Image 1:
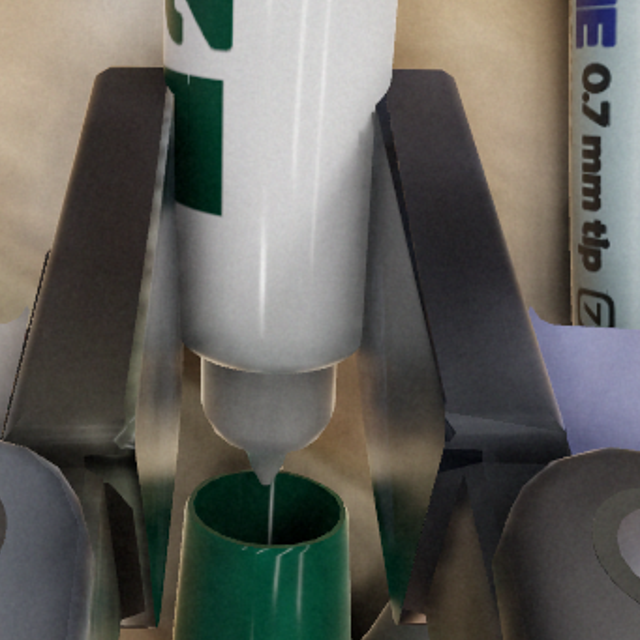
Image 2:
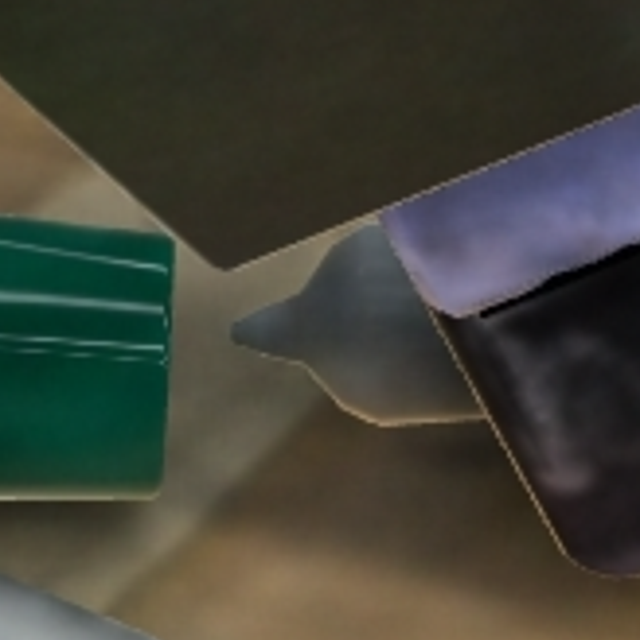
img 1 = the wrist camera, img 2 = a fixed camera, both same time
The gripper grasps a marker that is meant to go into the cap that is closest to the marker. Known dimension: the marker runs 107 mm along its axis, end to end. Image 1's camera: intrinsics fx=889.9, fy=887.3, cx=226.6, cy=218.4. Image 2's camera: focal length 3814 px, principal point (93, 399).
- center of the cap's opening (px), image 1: (267, 506)
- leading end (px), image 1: (265, 481)
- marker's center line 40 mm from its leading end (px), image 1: (285, 44)
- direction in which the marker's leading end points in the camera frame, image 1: [-0.03, 0.94, 0.33]
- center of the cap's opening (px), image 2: (166, 366)
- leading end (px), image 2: (231, 334)
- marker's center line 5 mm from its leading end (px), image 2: (317, 327)
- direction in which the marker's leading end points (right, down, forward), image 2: [-0.99, 0.08, 0.08]
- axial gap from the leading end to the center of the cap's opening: 3.7 mm
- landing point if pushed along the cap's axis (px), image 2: (168, 331)
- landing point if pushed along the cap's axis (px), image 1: (263, 518)
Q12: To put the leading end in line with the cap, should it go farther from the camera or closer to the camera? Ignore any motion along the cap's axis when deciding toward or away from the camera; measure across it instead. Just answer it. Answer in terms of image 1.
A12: farther
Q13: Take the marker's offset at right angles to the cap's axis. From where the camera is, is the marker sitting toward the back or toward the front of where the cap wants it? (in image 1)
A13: front
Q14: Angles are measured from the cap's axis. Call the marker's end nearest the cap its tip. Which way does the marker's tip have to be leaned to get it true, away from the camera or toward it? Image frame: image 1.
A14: Toward
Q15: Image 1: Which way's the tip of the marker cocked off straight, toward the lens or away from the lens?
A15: Away
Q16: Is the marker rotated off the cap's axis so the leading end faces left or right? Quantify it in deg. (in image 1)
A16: right, 0.3°
